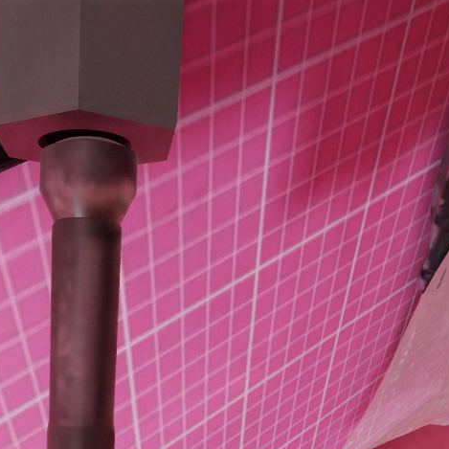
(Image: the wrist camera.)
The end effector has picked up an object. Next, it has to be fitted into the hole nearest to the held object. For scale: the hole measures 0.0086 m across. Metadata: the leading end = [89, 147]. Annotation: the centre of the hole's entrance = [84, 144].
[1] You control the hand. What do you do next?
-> Shift the object 0.0092 m further from the camera. Then guide it straight in.
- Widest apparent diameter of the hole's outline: 94 px
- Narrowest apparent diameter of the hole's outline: 29 px
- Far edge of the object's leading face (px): [88, 161]
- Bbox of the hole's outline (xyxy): [37, 129, 131, 158]

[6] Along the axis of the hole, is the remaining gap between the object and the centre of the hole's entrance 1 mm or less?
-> No
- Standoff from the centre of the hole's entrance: 0.0027 m
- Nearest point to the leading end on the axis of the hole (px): [84, 176]
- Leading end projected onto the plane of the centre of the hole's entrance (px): [90, 108]
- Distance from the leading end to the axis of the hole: 0.0092 m
